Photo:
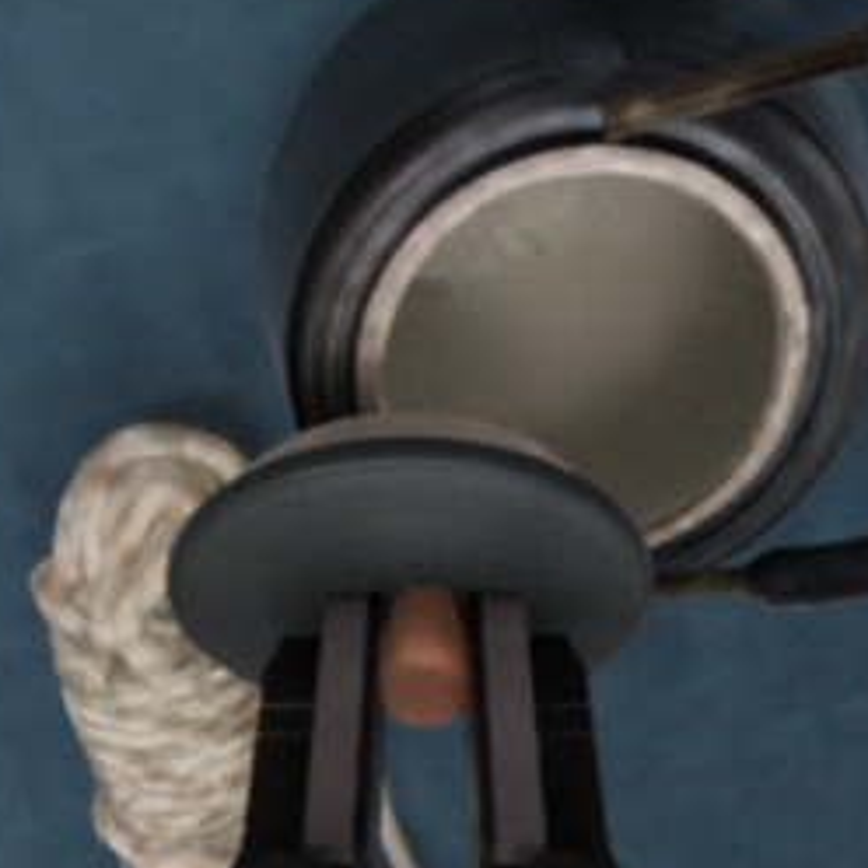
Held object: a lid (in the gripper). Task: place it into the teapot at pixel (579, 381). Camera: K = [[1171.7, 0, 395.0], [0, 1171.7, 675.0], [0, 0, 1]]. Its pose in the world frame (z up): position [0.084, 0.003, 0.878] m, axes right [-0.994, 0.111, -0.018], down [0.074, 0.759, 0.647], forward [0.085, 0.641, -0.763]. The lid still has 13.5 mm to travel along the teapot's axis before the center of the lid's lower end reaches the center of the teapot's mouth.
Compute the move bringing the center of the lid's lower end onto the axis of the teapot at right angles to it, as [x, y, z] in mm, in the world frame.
[-23.8, -12.3, 0.0]
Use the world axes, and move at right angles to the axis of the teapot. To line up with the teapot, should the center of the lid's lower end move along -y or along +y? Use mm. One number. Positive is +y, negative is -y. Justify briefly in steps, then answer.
Move right ≈ 24.1 mm, along [-1.00, -0.02, 0.00]
Move farther from the camera ≈ -11.7 mm, along [-0.02, 1.00, 0.00]
y: 24.1 × -0.02 + -11.7 × 1.0 = -12.2 mm
So: -12.2
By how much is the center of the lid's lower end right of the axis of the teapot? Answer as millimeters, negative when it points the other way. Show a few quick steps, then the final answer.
Leading end at x=409, y=530, teapot at x=579, y=381
Gap along the axis ≈ 13.5 mm
Pushed straight in, it lands at x=410, y=477
Its miss has a component of 176.6 px left
Scale that way ≈ 7.33 px/mm
Offset = 176.6 / 7.33 = 24.1 mm
So: -24.1
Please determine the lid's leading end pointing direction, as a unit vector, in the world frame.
[-0.04, -0.37, -0.93]
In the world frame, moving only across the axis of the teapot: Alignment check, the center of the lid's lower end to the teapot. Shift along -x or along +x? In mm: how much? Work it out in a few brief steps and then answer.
Move right ≈ 24.1 mm, along [-1.00, -0.02, 0.00]
Move farther from the camera ≈ -11.7 mm, along [-0.02, 1.00, 0.00]
x: 24.1 × -1.0 + -11.7 × -0.02 = -23.9 mm
So: 23.9 mm -x
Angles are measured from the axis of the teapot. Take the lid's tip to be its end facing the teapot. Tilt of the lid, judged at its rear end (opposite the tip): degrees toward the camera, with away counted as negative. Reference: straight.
-21°
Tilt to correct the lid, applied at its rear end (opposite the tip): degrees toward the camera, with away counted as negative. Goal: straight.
21°
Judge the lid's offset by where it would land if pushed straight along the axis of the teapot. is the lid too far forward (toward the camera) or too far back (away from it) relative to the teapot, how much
too far back, 11.7 mm
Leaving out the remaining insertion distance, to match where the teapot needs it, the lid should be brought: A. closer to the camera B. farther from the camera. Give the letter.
A
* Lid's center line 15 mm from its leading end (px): x=408, y=628
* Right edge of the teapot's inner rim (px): x=784, y=357
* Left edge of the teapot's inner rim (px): x=380, y=404
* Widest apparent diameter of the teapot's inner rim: 413 px
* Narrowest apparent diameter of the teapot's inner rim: 362 px
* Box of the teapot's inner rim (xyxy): [378, 176, 784, 548]
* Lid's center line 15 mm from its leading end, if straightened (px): x=408, y=598
